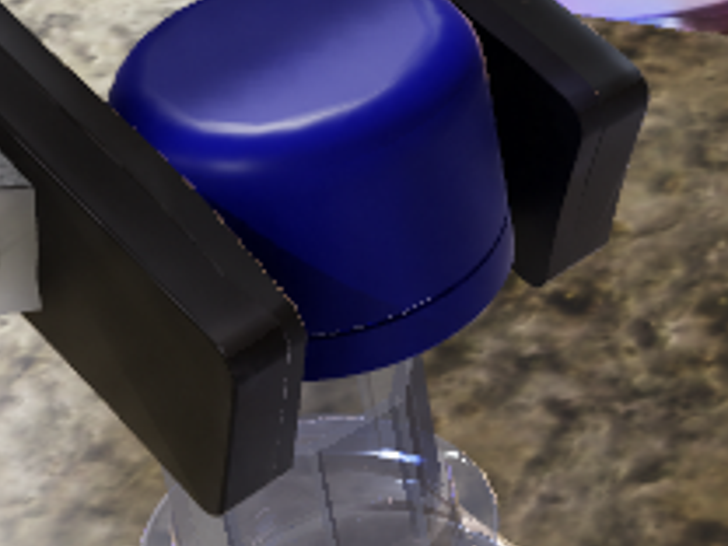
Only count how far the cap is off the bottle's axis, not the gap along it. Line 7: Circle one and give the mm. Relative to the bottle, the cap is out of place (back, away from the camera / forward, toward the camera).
Forward, toward the camera, 3.8 mm
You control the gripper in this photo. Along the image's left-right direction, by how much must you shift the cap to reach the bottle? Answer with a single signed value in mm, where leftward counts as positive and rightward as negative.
+6.0 mm
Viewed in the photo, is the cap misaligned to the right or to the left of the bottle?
Right
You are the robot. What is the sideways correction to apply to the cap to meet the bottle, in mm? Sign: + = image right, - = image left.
-6.0 mm
